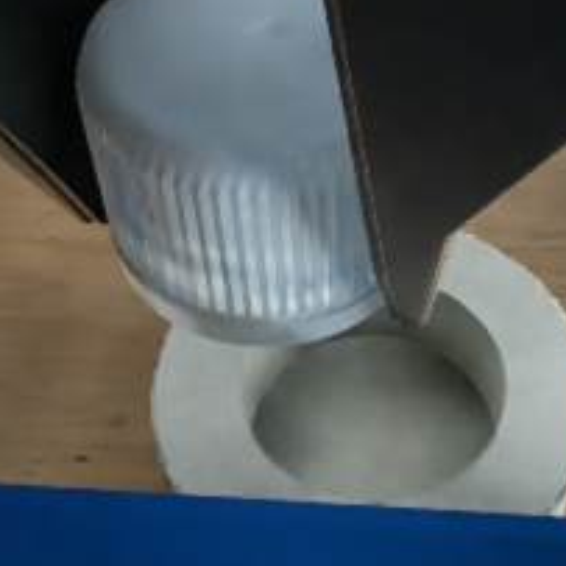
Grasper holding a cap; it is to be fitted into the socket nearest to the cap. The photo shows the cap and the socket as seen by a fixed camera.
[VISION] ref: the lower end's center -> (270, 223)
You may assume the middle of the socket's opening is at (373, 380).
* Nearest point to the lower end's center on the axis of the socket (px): (375, 234)
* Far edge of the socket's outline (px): (365, 274)
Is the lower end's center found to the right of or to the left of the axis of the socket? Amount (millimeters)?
11 mm left
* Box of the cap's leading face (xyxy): [116, 118, 420, 346]
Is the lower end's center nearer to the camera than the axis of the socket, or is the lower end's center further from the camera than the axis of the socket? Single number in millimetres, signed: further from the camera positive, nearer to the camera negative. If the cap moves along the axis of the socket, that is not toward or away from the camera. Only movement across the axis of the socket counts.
2
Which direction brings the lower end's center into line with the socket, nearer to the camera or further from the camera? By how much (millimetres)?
2 mm nearer
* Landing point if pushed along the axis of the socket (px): (287, 370)
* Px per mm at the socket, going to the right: 7.9
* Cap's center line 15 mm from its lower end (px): (260, 117)
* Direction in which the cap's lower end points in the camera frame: [-0.05, 0.57, 0.82]
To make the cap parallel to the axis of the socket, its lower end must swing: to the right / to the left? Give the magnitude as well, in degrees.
1° right
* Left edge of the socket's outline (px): (239, 387)
